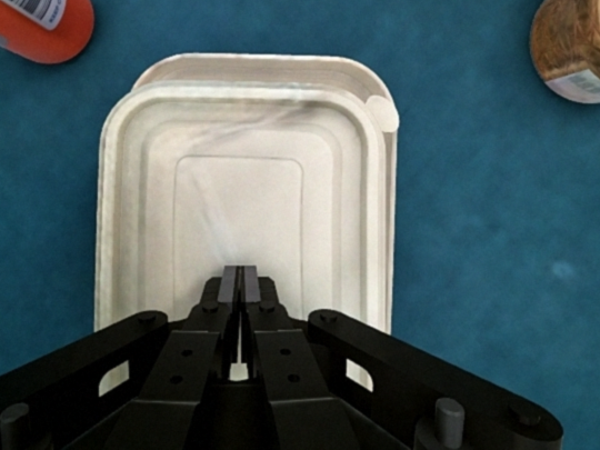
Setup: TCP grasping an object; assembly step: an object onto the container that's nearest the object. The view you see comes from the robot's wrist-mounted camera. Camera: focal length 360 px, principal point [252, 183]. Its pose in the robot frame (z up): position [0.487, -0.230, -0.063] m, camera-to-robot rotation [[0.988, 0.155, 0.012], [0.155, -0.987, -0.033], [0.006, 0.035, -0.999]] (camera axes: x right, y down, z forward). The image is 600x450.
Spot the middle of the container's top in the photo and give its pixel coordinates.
[258, 247]
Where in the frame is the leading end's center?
[246, 282]
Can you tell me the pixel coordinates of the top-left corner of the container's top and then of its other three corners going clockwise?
[125, 51], [400, 58], [385, 435], [120, 429]
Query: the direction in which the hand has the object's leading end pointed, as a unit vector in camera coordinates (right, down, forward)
[-0.03, 0.02, 1.00]
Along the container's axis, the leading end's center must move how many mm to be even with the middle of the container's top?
Hard to tell when looking along the axis: about 7 to 26 mm. A look from the side would settle it.
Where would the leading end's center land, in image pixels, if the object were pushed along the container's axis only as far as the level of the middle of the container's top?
[246, 276]
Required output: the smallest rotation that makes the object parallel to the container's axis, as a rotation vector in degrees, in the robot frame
[3, -1, 0]
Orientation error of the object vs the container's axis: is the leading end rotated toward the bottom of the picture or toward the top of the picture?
down
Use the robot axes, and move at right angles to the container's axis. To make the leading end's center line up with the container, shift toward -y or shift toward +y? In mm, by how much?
+y, 15.1 mm
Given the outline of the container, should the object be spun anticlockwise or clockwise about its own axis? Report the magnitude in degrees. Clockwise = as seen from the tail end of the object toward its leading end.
anticlockwise, 0.8 degrees
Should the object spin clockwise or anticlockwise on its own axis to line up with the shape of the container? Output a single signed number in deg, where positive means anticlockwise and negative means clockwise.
0.8
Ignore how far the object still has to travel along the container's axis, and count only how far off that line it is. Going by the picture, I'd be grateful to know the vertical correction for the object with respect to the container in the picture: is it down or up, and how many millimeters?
Up, 14.3 mm
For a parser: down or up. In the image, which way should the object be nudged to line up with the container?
up
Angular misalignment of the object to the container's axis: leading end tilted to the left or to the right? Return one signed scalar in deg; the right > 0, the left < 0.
-1.3
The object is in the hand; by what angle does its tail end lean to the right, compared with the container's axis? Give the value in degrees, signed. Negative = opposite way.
1.3
